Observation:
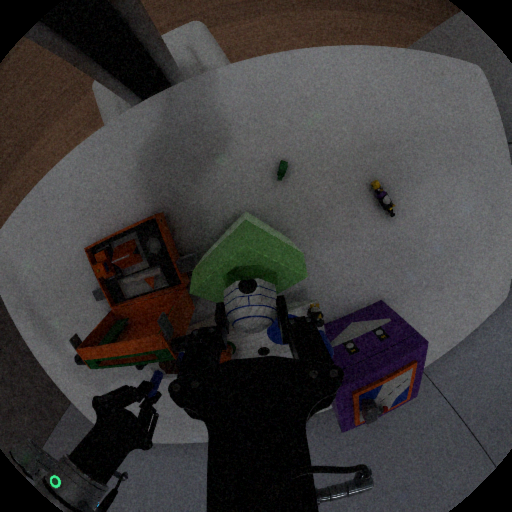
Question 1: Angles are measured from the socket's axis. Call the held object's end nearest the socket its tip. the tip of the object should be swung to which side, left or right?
right
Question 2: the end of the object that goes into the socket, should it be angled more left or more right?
right
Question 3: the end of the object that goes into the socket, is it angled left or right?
left
